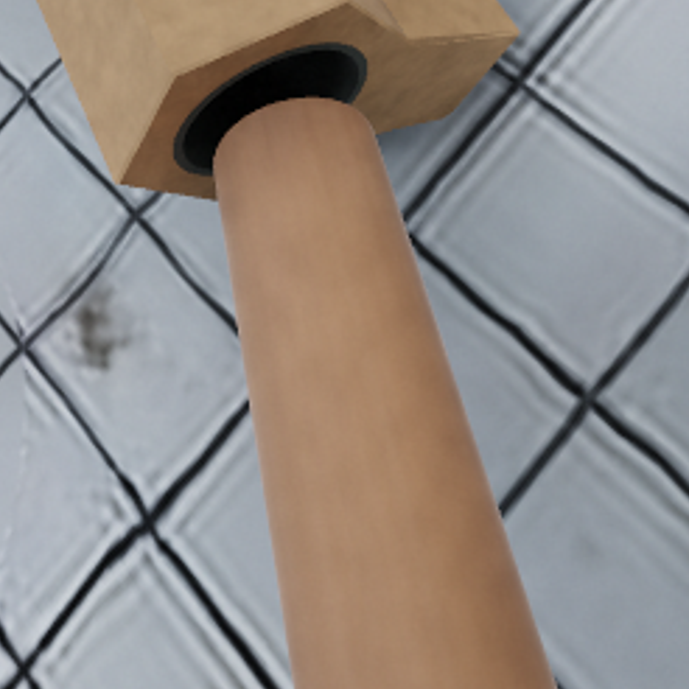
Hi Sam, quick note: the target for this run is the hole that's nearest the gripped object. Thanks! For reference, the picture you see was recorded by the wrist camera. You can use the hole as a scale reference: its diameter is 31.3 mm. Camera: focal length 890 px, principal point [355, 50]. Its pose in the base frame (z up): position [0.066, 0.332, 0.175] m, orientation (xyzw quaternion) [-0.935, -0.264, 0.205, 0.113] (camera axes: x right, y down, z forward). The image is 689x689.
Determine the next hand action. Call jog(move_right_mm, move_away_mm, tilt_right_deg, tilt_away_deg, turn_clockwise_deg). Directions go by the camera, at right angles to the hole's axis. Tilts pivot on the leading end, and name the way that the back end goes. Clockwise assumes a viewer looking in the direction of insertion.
jog(0.1, -2.1, 12, 17, 0)
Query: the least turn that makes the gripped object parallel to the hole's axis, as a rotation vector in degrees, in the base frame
[8, 17, 8]
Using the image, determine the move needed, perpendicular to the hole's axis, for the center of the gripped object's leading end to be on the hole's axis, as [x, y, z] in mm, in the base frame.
[0.2, 0.5, 2.1]
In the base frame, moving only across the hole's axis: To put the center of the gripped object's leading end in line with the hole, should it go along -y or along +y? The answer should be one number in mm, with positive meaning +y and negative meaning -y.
+0.5
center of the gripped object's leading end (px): [294, 151]
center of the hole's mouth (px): [273, 112]
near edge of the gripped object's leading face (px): [272, 100]
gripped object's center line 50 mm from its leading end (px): [369, 464]
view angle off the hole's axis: 64°
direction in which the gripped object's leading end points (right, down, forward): [-0.23, -0.68, 0.69]
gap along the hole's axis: 6.9 mm
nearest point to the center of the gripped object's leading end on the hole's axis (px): [292, 147]
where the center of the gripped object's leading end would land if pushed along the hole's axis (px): [276, 118]
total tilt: 20°
